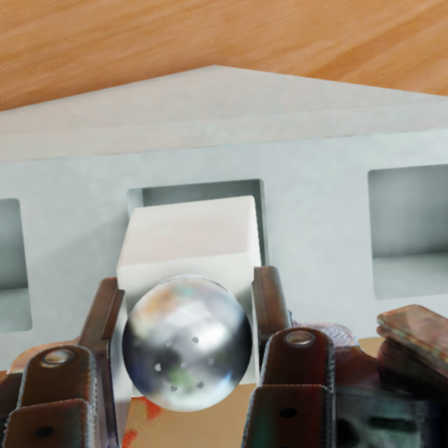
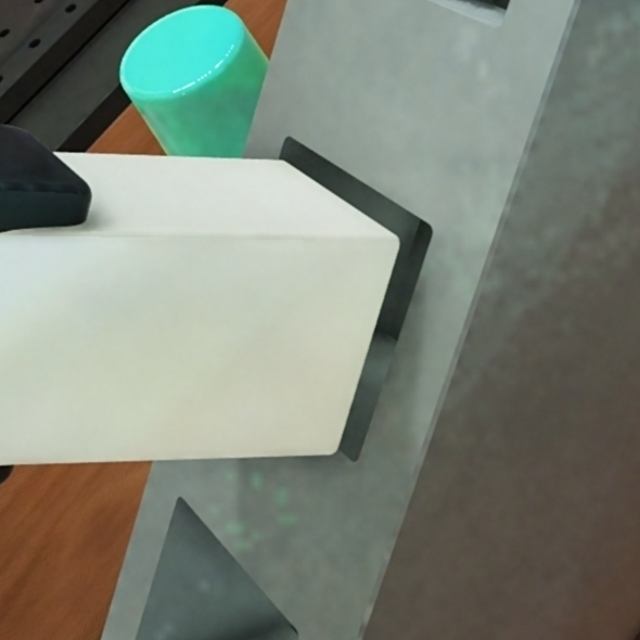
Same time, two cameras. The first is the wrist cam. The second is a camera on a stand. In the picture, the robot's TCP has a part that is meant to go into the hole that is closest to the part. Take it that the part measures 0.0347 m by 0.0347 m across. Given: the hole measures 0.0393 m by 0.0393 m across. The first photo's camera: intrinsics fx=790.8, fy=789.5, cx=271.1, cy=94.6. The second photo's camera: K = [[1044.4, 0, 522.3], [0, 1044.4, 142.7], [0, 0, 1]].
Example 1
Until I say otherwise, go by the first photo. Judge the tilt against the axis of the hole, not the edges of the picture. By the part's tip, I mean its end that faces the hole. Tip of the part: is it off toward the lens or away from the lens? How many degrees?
Away from the lens, 4°
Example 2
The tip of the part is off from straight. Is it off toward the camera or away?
away
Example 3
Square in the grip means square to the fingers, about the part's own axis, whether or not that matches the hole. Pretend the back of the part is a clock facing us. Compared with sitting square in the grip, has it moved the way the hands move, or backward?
It has moved backward, 2°.
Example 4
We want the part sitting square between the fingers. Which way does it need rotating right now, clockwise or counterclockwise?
It needs rotating clockwise, by 2°.
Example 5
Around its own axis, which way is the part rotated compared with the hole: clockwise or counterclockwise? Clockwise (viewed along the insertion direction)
counterclockwise
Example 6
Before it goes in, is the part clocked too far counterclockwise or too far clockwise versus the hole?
counterclockwise
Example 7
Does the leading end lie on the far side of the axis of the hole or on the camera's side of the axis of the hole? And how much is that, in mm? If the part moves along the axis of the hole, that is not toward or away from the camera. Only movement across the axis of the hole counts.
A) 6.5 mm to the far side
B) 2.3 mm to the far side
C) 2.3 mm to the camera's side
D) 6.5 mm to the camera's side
B
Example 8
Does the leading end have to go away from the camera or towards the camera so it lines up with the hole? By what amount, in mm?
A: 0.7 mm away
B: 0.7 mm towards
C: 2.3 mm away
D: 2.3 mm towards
D
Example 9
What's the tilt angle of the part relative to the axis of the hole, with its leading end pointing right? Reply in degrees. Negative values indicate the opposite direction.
1
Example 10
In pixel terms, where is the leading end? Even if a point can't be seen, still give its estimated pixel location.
[199, 261]
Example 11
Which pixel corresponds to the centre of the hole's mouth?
[200, 250]
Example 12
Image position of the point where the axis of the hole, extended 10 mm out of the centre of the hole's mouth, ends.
[199, 260]
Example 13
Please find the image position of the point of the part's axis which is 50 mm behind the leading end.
[191, 315]
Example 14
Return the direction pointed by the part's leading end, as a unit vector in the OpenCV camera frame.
[-0.06, -0.03, 1.00]
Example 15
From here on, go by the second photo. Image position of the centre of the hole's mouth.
[319, 290]
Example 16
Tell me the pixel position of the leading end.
[309, 299]
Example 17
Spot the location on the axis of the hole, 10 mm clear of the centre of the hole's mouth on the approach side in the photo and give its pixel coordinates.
[267, 292]
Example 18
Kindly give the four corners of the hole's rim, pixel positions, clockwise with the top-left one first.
[286, 133], [434, 227], [356, 465], [223, 343]
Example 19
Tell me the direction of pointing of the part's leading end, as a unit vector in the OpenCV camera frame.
[0.70, 0.11, 0.71]
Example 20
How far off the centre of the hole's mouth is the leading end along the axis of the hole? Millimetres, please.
3.5 mm
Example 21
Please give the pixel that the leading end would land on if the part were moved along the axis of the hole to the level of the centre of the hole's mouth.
[326, 298]
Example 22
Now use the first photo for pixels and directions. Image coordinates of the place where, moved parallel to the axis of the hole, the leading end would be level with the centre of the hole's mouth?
[199, 257]
